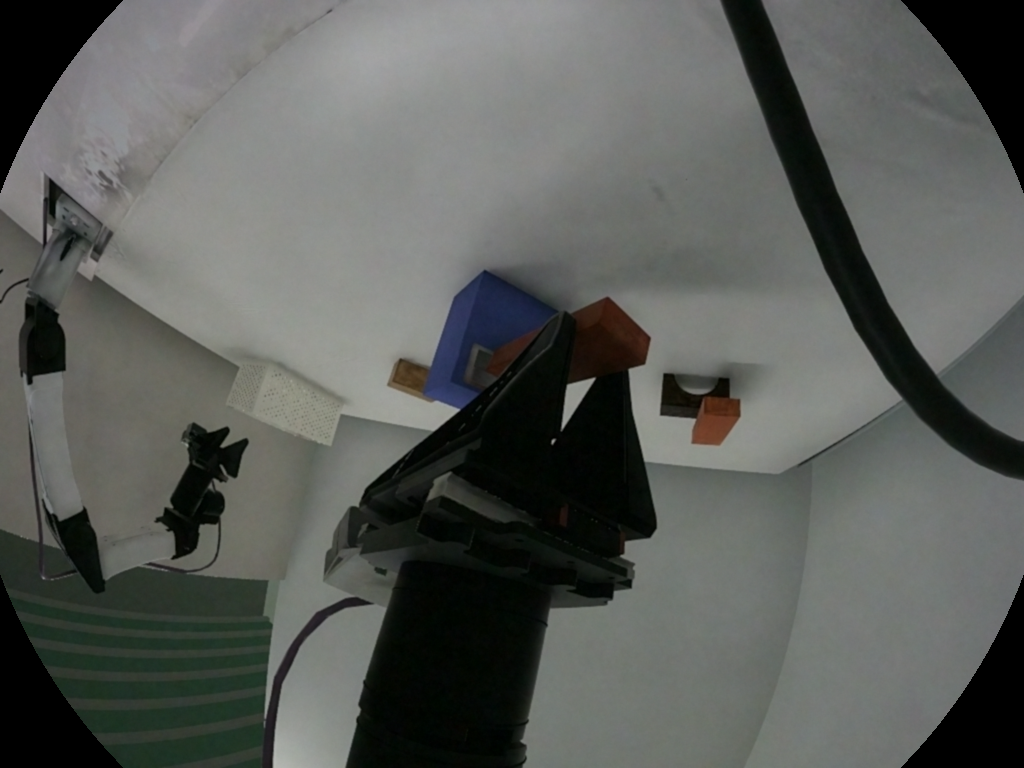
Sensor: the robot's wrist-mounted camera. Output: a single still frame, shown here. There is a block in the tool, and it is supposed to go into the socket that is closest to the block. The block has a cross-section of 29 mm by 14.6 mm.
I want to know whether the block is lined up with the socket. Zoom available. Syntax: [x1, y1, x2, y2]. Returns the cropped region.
[390, 220, 670, 500]
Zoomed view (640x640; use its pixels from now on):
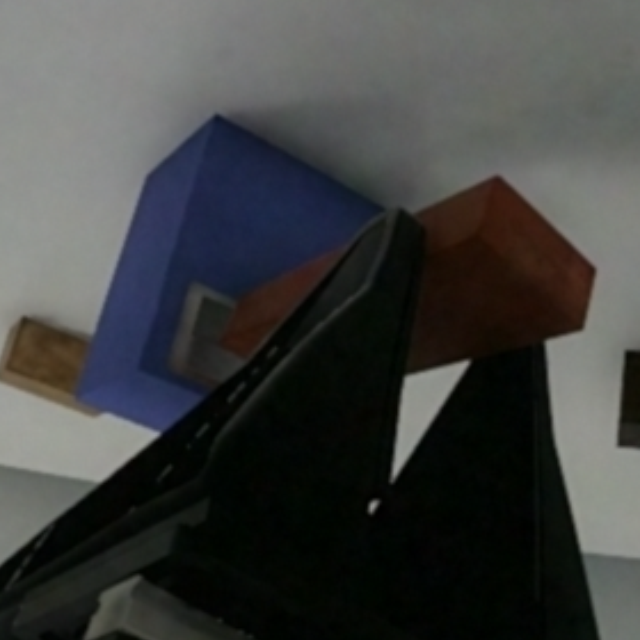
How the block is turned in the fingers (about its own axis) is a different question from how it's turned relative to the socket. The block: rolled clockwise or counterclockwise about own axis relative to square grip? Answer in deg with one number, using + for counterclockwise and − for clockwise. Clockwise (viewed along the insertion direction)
2
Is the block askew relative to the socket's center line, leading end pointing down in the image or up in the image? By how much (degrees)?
Up, 1°
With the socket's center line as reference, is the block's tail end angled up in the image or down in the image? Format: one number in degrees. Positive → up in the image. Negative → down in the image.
-1
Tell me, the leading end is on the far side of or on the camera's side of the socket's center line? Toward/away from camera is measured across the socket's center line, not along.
Far side
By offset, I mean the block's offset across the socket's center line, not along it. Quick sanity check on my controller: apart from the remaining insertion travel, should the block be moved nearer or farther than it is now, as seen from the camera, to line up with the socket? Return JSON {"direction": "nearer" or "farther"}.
{"direction": "nearer"}
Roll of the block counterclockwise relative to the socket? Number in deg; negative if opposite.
-10
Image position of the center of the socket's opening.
(250, 355)
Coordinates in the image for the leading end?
(273, 349)
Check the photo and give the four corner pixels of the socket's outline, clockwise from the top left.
(202, 294), (312, 345), (296, 413), (182, 366)
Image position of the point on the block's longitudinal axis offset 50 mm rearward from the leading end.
(402, 303)
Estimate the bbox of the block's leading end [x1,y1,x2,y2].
[216, 294, 325, 403]
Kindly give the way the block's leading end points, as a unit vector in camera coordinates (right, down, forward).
[-0.54, 0.17, 0.83]
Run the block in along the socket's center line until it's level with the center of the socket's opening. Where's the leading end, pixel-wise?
(263, 353)
